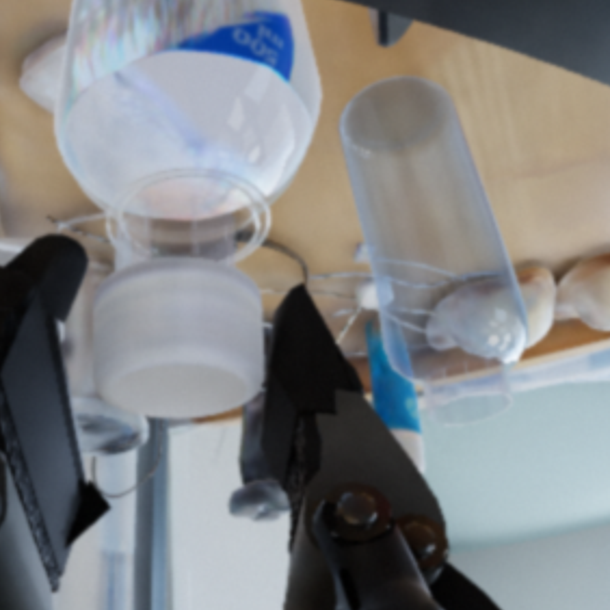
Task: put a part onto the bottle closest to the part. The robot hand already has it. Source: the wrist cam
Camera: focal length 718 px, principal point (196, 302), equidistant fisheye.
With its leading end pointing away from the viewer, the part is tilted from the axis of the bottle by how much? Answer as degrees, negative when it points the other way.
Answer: -1.5
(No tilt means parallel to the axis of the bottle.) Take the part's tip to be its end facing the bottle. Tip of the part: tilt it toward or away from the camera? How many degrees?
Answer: Away, 1.5°
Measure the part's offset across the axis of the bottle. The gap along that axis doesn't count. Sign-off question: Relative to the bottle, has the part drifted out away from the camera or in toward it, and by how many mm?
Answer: In toward the camera, 7.1 mm
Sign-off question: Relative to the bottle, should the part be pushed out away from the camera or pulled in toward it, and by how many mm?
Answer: Out away from the camera, 7.1 mm
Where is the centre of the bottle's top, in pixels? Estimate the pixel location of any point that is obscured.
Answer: (177, 287)
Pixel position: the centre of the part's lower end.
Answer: (177, 301)
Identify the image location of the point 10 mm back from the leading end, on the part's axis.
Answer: (178, 352)
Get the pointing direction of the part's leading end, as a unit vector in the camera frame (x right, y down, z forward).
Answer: [-0.03, -0.87, 0.49]
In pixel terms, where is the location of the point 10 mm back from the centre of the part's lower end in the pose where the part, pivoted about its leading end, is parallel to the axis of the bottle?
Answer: (178, 351)
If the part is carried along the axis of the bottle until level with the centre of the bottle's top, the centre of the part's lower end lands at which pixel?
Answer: (177, 267)
